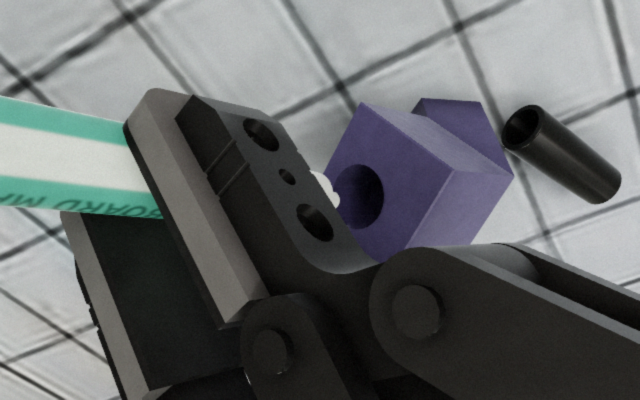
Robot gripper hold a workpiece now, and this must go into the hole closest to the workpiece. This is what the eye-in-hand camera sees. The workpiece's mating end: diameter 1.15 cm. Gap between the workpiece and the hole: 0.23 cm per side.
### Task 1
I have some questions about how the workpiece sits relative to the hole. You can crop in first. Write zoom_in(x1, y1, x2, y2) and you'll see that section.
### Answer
zoom_in(290, 130, 440, 280)
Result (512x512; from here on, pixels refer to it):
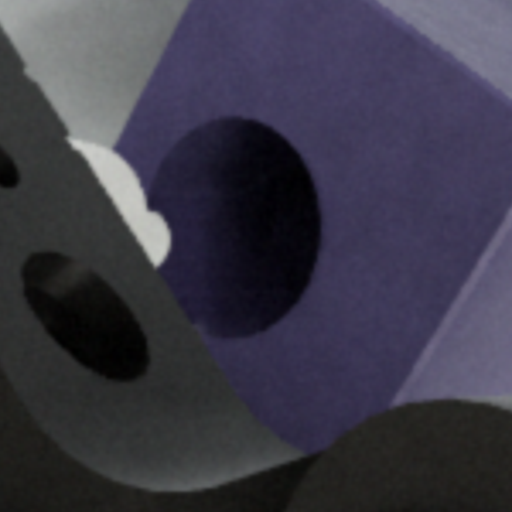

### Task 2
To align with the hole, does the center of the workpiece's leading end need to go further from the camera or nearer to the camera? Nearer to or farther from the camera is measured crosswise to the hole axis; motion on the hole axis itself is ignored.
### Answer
Further

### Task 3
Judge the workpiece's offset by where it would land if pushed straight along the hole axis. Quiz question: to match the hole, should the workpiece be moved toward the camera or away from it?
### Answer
Away from it

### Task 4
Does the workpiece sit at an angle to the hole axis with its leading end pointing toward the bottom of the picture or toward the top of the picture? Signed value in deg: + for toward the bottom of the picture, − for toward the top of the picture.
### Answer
4

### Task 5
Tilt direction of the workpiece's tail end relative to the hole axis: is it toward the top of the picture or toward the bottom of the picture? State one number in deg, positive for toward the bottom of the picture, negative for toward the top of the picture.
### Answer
-4

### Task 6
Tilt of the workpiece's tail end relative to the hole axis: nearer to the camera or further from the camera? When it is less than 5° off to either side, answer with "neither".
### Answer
neither
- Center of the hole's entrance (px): (228, 227)
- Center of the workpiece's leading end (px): (164, 243)
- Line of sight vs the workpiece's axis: 38°
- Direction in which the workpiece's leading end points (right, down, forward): [0.63, 0.09, 0.77]
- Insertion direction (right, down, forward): [0.65, 0.02, 0.76]

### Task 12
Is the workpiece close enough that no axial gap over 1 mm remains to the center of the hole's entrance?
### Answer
No
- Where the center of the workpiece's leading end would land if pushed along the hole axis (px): (268, 246)
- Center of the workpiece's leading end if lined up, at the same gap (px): (123, 224)
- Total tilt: 5°
